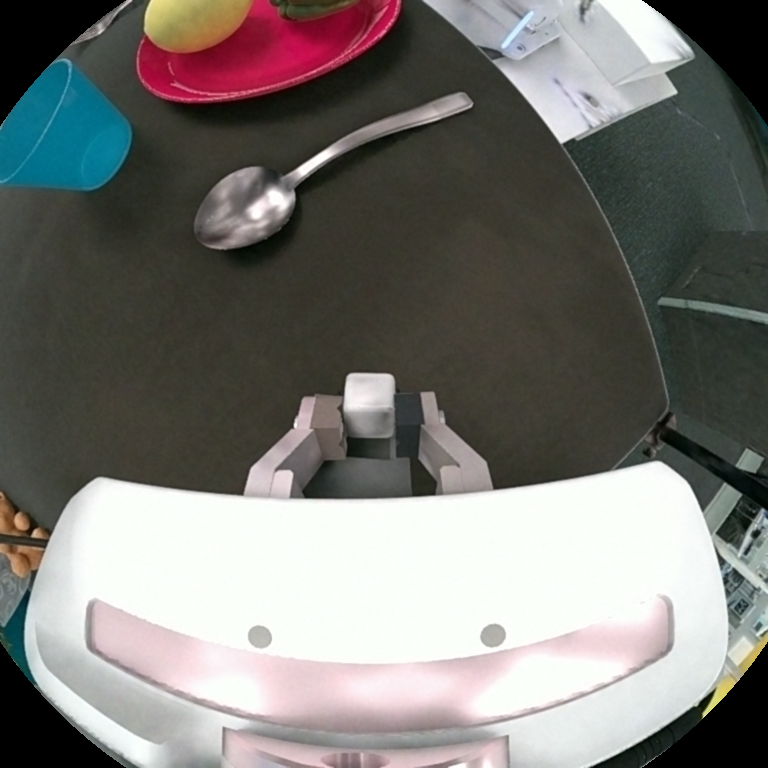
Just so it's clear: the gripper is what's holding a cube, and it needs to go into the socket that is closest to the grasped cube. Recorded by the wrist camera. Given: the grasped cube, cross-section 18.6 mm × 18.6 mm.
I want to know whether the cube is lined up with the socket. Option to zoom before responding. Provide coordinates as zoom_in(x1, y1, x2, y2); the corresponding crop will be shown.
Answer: zoom_in(290, 370, 410, 490)
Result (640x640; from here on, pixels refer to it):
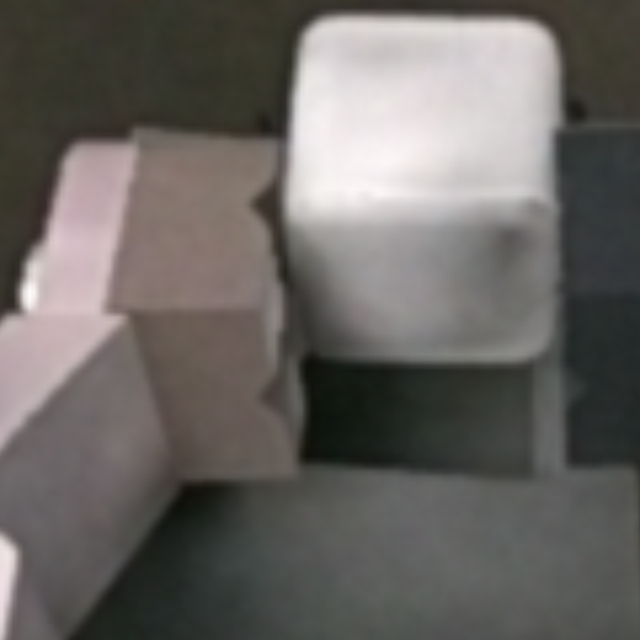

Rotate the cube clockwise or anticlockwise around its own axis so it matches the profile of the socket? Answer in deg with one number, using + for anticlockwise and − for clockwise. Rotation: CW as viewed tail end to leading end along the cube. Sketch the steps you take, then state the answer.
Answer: Across its leading end, its midline runs from (308, 269) to (544, 272)
Matched to the socket, that would run from (308, 269) to (544, 272)
So it's rolled about 0°
Answer: 0

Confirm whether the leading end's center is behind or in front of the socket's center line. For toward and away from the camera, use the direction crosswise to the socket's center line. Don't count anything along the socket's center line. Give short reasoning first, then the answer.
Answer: Leading end at (426, 271), socket at (412, 341)
Gap along the axis ≈ 7.3 mm
Pushed straight in, it lands at (413, 324)
Its miss has a component of 16.4 px away from the viewer
Scale that way ≈ 10.42 px/mm
Offset = 16.4 / 10.42 = 1.6 mm
Answer: behind

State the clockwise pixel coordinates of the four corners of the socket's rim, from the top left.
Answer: (272, 207), (555, 236), (565, 484), (250, 458)

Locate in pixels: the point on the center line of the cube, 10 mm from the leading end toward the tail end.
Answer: (426, 184)

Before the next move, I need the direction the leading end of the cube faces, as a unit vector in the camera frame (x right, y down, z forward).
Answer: [-0.04, 0.71, 0.71]

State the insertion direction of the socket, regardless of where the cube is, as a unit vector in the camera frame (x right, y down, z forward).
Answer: [-0.18, 0.67, 0.72]

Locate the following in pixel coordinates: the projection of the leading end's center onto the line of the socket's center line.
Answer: (425, 288)
